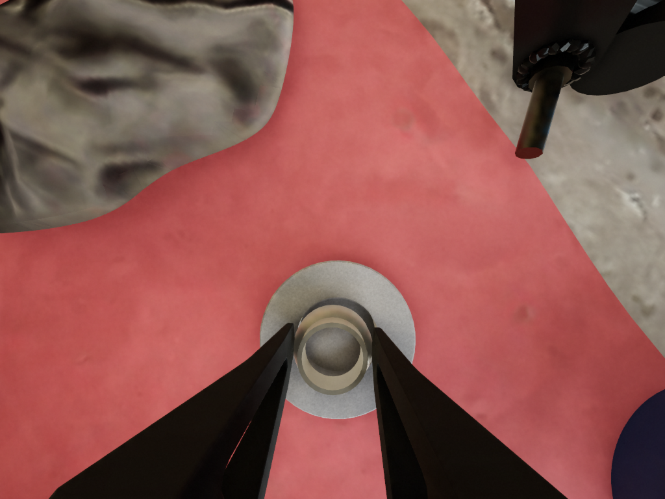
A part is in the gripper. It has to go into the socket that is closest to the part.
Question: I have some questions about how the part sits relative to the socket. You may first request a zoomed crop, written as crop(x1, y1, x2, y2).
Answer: crop(220, 240, 410, 430)
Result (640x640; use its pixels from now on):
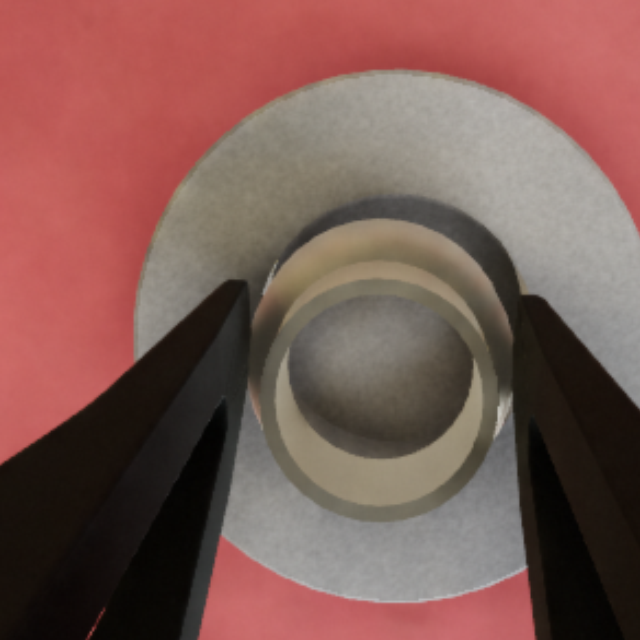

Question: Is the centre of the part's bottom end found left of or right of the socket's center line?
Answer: left

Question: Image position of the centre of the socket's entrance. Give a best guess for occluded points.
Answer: (395, 333)

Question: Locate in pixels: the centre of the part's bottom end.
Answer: (381, 347)

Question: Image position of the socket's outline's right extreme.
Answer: (535, 332)

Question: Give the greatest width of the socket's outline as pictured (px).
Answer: 283 px

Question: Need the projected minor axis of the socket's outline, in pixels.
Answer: 276 px

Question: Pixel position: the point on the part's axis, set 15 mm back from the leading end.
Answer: (379, 389)

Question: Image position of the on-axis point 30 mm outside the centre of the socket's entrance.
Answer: (399, 422)

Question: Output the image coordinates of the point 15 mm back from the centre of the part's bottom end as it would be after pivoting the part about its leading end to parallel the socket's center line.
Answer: (380, 389)

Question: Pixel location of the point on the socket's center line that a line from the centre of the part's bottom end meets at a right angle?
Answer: (396, 344)

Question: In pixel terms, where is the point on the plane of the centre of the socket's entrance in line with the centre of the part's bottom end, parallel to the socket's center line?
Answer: (381, 336)

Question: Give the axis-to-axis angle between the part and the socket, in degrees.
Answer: 0.6°
